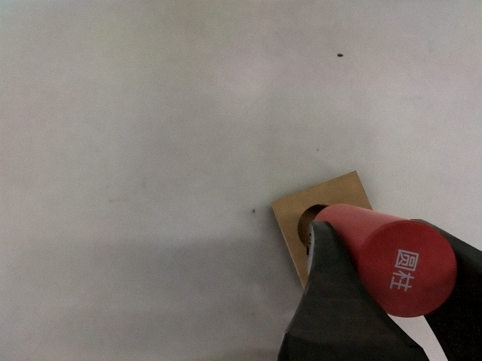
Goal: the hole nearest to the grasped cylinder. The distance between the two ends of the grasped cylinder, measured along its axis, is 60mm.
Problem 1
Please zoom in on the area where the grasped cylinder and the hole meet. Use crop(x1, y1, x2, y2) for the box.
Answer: crop(270, 140, 420, 290)
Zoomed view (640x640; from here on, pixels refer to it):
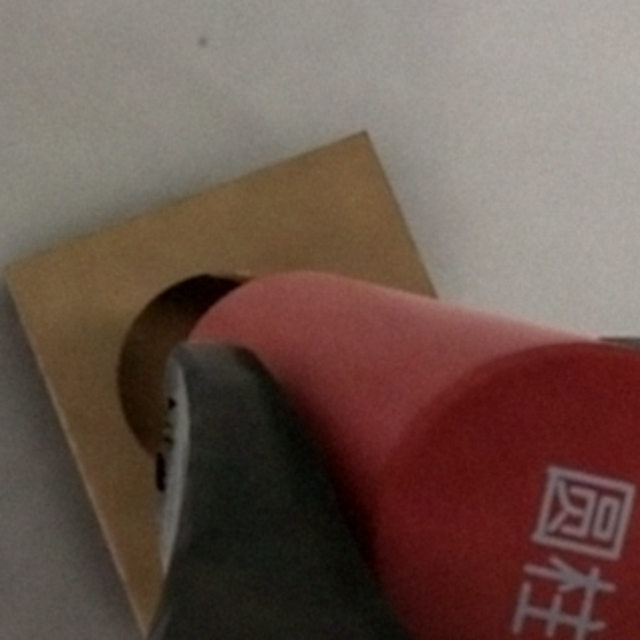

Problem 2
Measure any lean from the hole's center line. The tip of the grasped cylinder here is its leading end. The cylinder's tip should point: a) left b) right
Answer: b

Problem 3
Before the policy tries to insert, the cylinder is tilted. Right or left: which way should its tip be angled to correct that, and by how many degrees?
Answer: Right, 4 degrees

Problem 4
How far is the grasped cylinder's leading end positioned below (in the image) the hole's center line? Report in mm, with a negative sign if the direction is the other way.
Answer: 0.2

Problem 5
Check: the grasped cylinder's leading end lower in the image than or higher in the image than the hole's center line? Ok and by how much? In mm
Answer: Lower, 0.2 mm

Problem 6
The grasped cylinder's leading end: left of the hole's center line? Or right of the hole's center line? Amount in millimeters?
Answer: Right, 2.9 mm

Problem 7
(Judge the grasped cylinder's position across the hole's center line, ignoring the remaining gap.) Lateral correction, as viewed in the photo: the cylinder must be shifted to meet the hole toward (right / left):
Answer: Left

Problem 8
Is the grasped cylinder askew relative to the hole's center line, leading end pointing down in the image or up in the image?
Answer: Up

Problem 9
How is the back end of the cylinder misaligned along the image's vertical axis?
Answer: Tilted down

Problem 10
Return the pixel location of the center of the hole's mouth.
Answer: (231,380)

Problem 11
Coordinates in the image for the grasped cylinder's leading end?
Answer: (301,396)

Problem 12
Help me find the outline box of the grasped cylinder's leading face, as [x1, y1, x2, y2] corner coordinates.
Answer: [173, 270, 431, 521]

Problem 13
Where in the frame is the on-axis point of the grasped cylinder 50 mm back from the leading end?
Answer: (498,519)

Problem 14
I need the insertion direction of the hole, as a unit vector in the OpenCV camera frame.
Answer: [0.09, 0.10, 0.99]

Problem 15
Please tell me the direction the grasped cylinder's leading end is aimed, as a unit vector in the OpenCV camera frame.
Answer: [0.03, -0.02, 1.00]

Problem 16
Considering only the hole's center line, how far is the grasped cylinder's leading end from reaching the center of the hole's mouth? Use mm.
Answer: Can't tell exactly when looking along the axis: roughly 12 to 32 mm. A side view would help.

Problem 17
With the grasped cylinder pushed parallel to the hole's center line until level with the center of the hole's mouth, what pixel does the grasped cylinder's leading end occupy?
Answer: (254,381)

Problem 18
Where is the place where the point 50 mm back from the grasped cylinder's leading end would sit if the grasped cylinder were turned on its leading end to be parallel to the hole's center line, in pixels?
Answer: (453,441)
